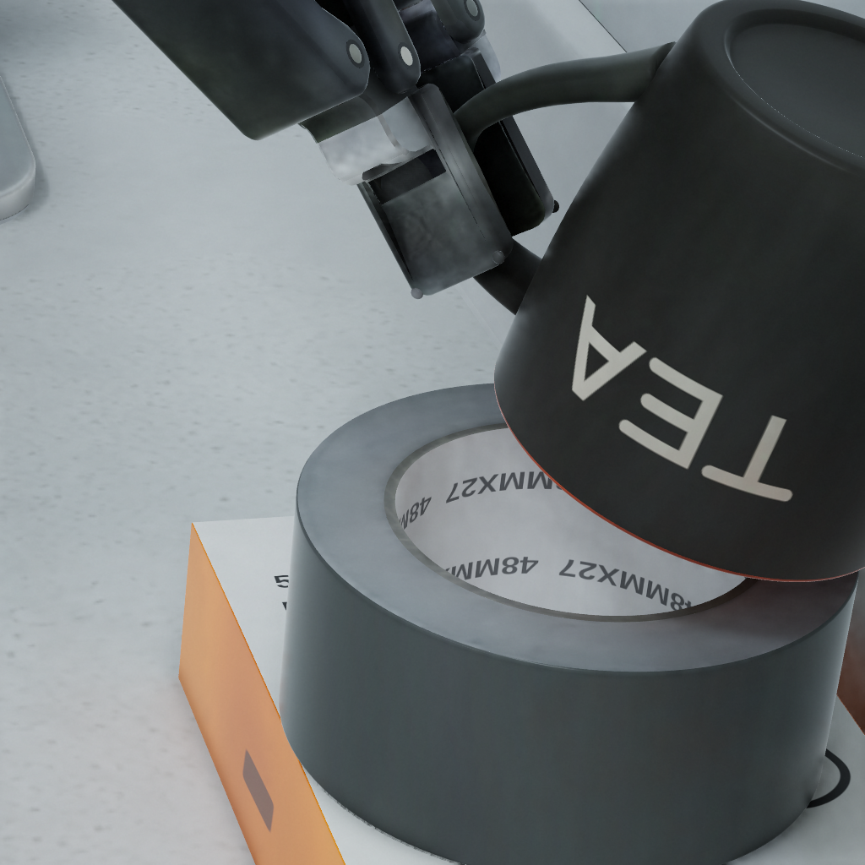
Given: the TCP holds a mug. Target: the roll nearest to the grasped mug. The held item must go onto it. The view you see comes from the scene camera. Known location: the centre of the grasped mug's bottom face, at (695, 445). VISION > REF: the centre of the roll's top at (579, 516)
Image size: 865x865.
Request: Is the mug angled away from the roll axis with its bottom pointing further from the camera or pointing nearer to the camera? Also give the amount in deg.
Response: further, 3°

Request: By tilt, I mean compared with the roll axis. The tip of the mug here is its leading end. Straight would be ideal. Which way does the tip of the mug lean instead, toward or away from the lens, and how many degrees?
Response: Away from the lens, 3°

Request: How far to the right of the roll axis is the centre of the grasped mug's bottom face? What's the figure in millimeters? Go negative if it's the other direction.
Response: 21.2

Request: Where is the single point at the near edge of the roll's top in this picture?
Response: (552, 665)

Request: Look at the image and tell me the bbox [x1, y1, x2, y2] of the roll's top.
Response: [296, 382, 861, 672]

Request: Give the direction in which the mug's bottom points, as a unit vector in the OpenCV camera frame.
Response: [-0.34, 0.79, 0.52]

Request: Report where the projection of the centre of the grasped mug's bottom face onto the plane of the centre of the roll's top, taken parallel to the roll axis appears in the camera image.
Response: (682, 525)
